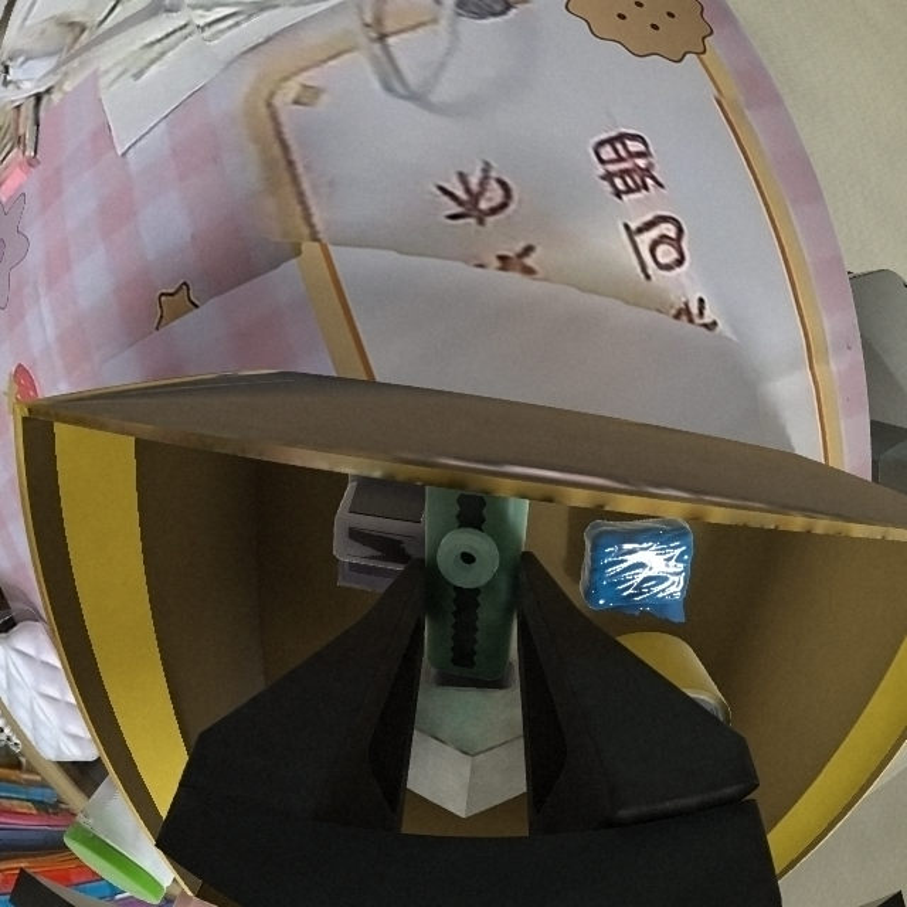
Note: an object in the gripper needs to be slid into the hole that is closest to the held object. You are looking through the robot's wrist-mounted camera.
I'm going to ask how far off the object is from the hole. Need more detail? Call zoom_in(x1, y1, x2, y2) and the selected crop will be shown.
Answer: zoom_in(280, 400, 620, 740)
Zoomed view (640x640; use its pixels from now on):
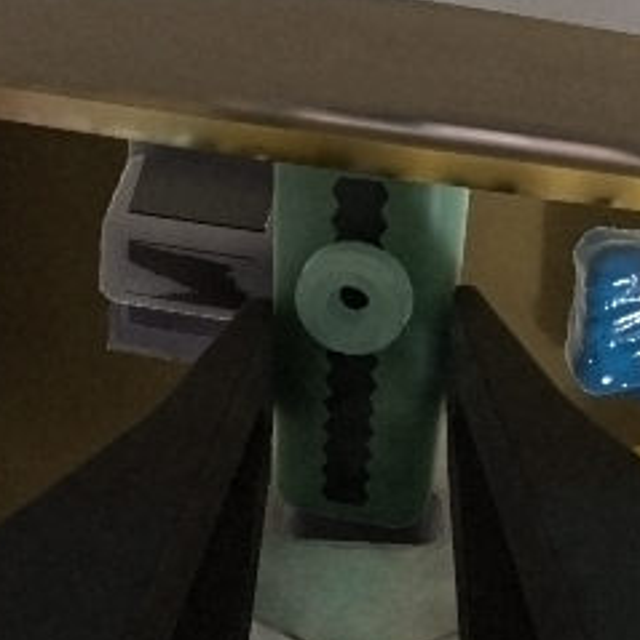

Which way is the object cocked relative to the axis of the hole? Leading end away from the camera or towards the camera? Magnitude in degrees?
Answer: 0 degrees

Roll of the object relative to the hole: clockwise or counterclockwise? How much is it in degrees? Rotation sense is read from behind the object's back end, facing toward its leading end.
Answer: Clockwise, 13 degrees

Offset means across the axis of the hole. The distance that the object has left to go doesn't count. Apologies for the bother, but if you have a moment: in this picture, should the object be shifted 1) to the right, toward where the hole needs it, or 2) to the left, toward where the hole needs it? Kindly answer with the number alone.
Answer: 1

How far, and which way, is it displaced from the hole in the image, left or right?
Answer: 1.8 mm left

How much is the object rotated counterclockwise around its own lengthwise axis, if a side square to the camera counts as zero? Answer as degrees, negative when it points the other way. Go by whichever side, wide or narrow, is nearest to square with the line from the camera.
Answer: -11

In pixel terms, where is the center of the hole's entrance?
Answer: (364, 513)

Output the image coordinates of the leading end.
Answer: (353, 501)

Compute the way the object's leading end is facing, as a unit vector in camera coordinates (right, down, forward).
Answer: [-0.04, 0.98, 0.22]

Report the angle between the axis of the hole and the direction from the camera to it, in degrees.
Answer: 50 degrees
